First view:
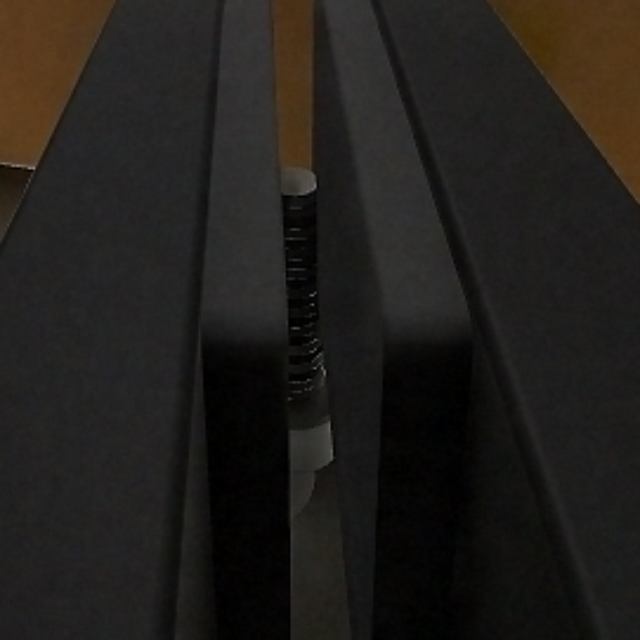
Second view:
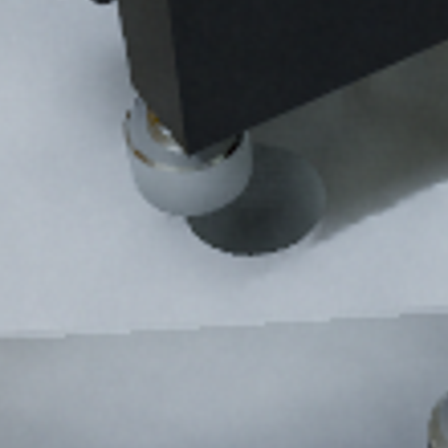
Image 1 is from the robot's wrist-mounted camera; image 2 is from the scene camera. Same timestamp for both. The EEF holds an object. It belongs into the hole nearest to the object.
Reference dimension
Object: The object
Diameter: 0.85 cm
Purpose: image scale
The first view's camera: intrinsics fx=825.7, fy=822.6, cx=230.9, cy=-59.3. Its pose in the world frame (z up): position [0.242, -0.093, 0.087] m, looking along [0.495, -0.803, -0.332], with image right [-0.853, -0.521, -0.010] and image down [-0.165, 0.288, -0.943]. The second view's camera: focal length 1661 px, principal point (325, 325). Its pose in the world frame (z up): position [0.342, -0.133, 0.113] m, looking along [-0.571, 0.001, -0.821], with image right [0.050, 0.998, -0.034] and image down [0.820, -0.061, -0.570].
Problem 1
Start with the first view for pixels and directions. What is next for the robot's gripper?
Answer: Shift the object 3.6 mm left and 2.9 mm to the near side. Then slide it straight in.
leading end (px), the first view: (296, 431)
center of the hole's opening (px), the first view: (254, 469)
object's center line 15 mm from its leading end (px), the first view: (295, 295)
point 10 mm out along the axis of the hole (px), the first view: (254, 380)
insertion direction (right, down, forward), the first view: [0.01, 0.94, 0.33]
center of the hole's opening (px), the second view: (253, 198)
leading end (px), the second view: (192, 172)
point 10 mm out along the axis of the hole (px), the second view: (243, 103)
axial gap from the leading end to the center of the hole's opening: 1.2 mm
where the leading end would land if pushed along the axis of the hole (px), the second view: (194, 182)
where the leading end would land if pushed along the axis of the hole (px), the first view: (296, 441)
